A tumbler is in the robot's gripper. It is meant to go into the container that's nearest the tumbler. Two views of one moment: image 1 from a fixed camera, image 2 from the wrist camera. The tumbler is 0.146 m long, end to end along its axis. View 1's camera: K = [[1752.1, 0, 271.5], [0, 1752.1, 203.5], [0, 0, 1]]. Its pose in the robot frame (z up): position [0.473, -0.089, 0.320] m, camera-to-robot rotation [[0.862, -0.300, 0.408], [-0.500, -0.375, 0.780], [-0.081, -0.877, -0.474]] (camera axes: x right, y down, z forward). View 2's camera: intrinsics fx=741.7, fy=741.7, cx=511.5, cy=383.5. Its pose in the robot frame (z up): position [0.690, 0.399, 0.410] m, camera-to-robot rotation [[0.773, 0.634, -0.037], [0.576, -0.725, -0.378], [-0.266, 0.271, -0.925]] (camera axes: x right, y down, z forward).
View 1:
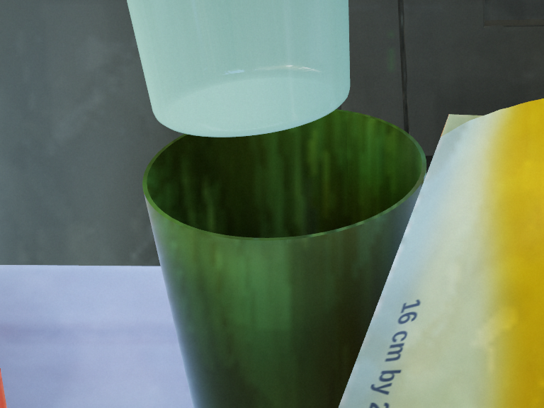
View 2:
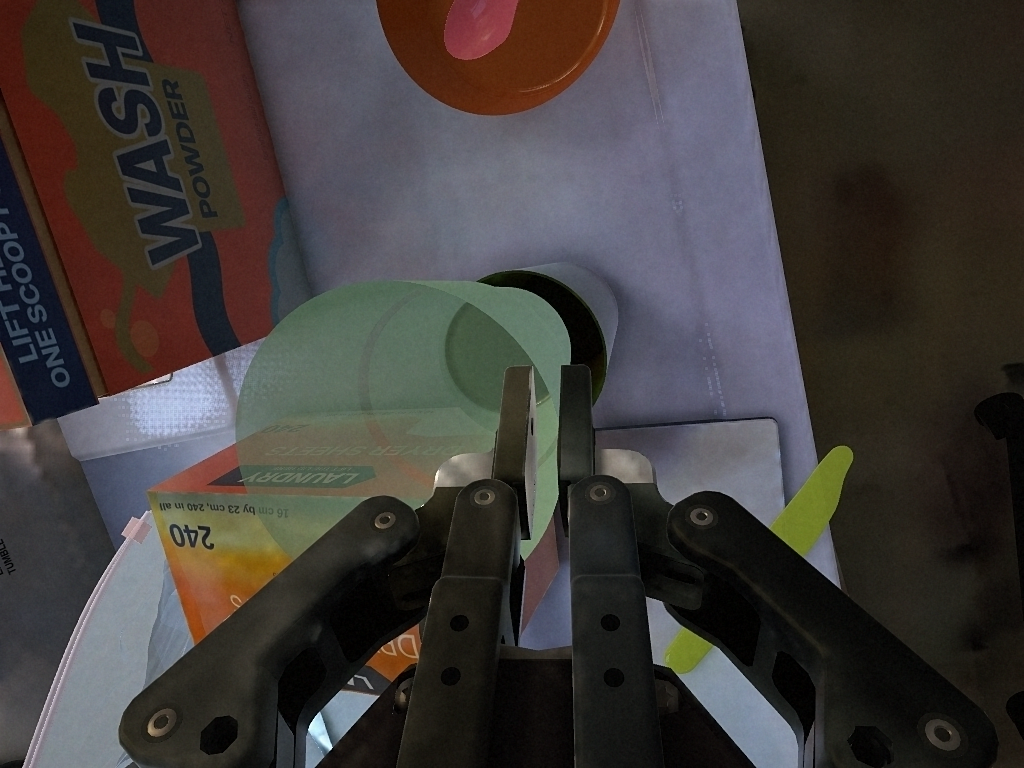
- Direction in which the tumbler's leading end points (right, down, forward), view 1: [0.11, 0.92, 0.37]
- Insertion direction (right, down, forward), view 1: [0.08, 0.88, 0.47]
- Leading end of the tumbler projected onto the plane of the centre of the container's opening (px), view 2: (519, 341)
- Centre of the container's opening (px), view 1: (284, 169)
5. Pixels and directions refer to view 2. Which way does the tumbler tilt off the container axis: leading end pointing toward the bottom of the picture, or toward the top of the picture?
Down
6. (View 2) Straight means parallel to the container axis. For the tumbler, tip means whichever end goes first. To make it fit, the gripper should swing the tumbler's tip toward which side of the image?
Right
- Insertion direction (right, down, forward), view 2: [0.27, -0.27, 0.93]
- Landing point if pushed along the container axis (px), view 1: (258, 167)
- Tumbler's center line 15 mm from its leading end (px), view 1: (245, 52)
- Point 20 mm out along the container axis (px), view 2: (508, 369)
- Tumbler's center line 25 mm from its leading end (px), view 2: (496, 361)
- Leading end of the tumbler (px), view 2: (507, 350)
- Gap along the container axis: 18.7 mm
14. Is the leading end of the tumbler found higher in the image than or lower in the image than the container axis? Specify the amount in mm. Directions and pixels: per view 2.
7.6 mm higher
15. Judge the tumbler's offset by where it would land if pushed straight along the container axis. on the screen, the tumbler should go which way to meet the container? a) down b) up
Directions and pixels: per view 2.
a
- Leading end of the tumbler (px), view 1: (252, 105)
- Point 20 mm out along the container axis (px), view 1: (278, 103)
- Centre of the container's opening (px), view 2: (520, 357)
